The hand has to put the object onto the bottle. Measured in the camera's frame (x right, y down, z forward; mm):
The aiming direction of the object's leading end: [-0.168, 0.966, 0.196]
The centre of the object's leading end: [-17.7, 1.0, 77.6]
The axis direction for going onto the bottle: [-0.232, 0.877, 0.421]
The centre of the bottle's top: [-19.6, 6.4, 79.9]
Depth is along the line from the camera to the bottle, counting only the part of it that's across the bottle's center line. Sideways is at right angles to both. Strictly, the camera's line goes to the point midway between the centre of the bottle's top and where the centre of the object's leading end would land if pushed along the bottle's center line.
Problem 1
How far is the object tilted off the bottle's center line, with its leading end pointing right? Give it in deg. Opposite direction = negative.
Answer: 1.4
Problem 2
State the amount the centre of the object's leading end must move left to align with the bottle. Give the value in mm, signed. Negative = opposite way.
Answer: 0.4
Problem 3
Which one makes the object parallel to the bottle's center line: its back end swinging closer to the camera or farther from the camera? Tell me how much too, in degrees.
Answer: 14.3° closer
